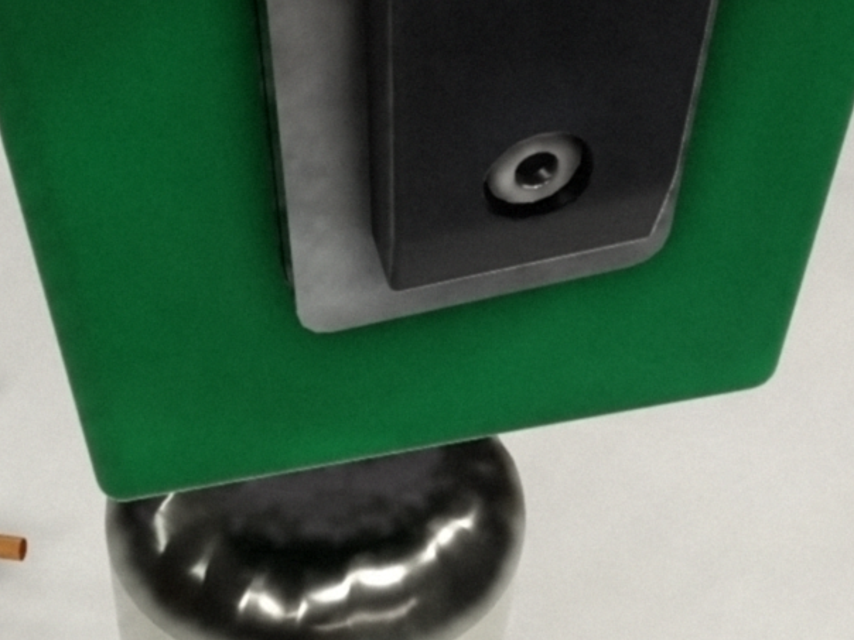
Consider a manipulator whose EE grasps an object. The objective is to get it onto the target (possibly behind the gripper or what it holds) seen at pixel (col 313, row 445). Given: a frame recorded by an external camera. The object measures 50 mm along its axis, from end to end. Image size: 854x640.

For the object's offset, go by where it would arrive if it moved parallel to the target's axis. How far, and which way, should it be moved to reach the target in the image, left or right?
4.3 mm left
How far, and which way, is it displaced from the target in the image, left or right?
4.3 mm right
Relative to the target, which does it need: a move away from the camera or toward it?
away
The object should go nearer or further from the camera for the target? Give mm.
Further, 1.4 mm.
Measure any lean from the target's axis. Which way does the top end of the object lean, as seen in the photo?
Left
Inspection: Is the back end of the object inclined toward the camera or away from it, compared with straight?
The back end is inclined 6° toward the camera.
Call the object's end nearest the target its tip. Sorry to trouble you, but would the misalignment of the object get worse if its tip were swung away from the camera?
Yes
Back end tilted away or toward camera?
toward
